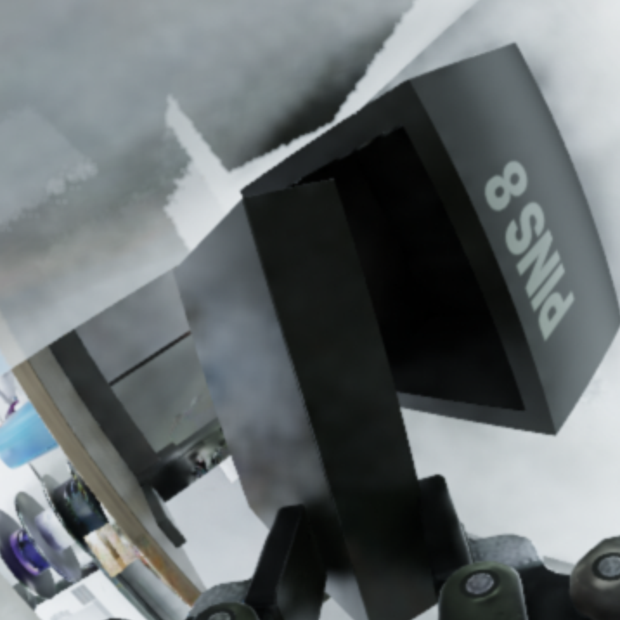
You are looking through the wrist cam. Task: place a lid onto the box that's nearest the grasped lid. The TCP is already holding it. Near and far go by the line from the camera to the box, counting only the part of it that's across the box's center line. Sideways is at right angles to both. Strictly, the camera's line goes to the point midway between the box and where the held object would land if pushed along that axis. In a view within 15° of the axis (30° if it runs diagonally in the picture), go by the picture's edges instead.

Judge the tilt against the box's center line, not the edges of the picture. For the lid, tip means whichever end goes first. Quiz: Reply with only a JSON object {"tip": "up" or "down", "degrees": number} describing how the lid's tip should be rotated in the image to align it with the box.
{"tip": "up", "degrees": 16}

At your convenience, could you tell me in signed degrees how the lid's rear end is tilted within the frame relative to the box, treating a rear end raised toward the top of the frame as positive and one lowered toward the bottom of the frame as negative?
+16°

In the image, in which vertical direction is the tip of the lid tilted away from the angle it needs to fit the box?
Down

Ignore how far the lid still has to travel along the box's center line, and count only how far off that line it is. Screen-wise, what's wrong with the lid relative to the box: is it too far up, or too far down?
It's too far down on the screen.

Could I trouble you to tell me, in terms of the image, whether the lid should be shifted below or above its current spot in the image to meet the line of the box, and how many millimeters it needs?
Above, 10.4 mm

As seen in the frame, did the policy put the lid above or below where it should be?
Below

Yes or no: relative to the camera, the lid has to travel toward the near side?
Yes

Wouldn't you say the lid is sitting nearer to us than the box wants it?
No

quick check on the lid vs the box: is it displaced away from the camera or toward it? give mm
away from the camera, 8.7 mm

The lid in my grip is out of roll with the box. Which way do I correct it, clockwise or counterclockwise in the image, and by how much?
Clockwise, by 3°.

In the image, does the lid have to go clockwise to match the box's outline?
Yes.

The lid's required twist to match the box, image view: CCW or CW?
CW
